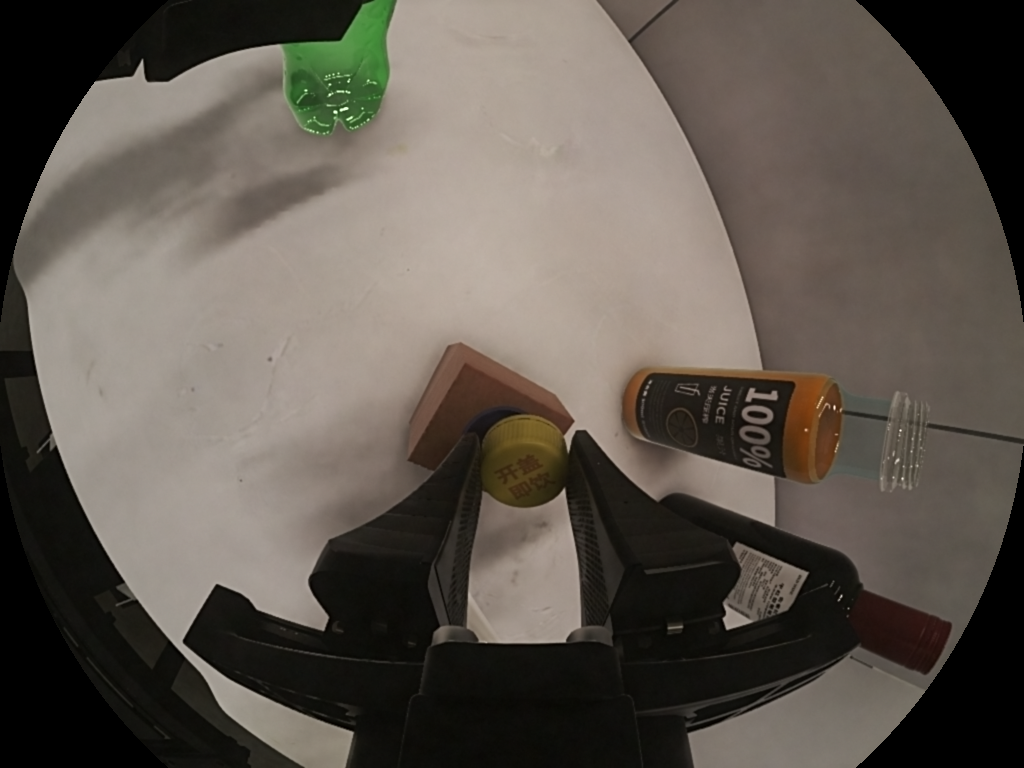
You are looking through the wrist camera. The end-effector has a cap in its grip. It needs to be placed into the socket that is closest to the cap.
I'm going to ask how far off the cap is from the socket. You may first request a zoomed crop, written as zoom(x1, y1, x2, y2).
zoom(410, 320, 600, 510)
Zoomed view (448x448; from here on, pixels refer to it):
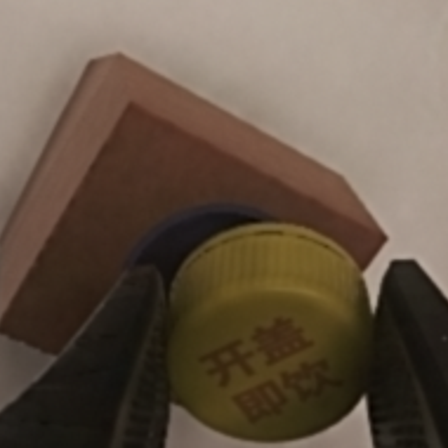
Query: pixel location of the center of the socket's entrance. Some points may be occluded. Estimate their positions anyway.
[214, 289]
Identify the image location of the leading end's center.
[269, 308]
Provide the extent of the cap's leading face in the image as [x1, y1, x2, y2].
[169, 221, 368, 384]
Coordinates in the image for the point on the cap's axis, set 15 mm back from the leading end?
[270, 370]
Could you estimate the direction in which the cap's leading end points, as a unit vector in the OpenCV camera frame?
[0.02, -0.41, 0.91]
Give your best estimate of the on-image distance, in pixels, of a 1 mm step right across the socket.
5.5
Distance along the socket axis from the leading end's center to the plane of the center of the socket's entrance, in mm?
22 mm
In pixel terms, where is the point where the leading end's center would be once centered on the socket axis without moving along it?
[238, 361]
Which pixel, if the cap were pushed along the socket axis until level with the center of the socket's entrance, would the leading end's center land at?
[241, 241]
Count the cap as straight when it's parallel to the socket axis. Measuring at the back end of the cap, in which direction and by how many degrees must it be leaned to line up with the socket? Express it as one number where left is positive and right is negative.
-12°
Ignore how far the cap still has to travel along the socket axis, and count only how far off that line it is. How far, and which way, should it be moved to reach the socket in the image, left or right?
7 mm left
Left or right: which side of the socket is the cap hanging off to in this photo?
right
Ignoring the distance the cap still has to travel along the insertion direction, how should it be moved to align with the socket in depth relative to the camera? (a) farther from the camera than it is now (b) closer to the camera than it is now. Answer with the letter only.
a
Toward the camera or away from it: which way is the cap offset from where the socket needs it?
Toward
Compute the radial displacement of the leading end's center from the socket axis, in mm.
11 mm
